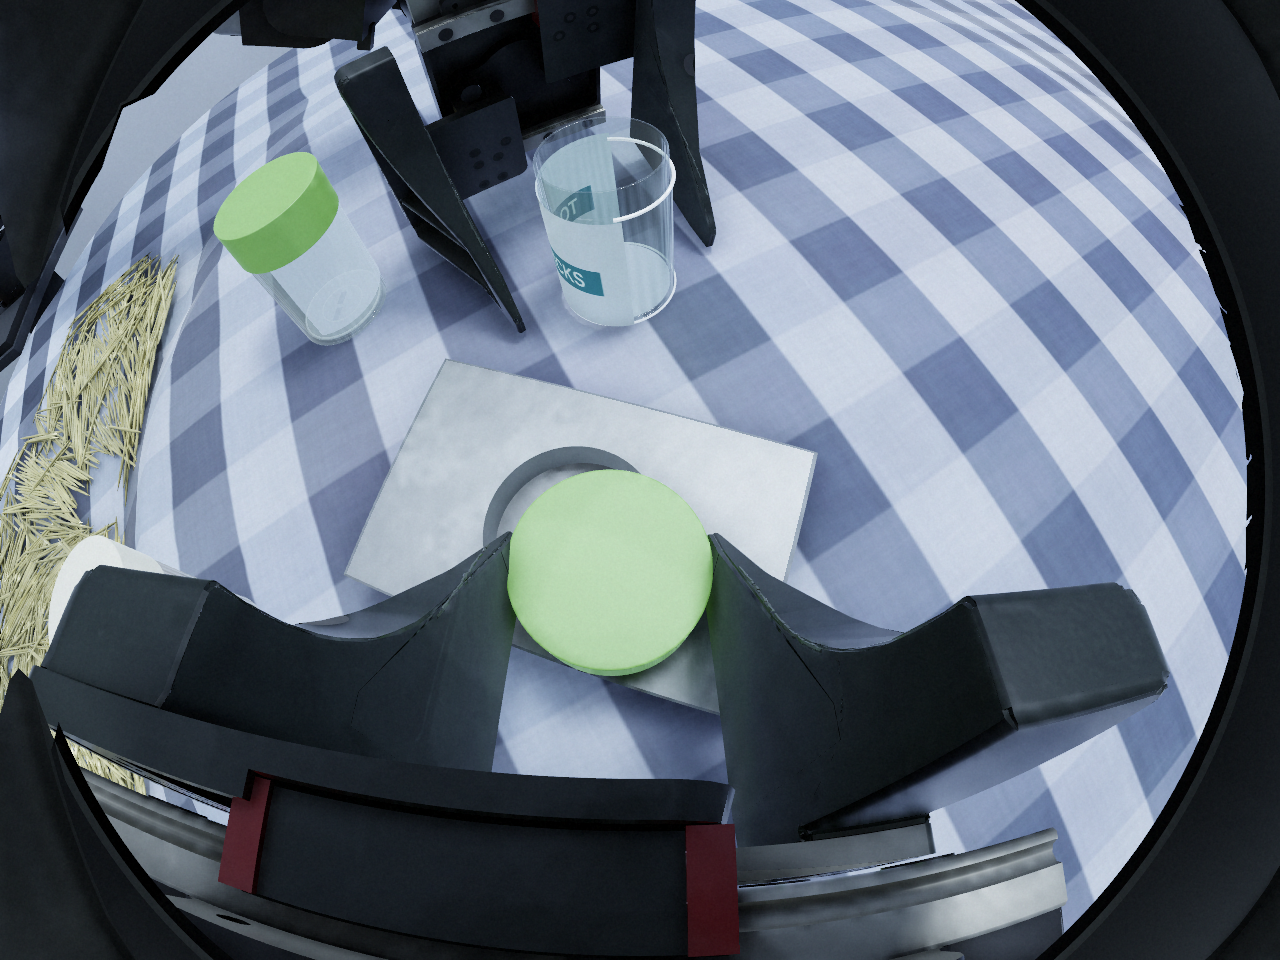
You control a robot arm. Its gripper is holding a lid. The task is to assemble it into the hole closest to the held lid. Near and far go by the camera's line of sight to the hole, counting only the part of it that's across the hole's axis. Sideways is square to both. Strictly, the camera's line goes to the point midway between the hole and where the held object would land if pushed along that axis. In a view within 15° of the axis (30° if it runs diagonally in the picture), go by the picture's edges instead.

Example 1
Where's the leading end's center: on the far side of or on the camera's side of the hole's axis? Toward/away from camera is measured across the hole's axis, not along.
Camera's side
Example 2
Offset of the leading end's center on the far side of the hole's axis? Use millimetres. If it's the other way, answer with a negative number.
-21.9
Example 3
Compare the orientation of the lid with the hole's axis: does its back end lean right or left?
Right
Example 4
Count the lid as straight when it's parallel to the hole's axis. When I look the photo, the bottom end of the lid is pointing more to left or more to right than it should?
left
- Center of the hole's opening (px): [569, 529]
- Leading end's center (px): [611, 584]
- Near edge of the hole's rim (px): [617, 606]
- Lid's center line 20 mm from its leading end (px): [608, 566]
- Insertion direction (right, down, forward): [0.07, 0.37, 0.93]
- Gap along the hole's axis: 5.6 mm
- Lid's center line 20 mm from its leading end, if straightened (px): [601, 568]
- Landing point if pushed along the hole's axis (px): [613, 588]
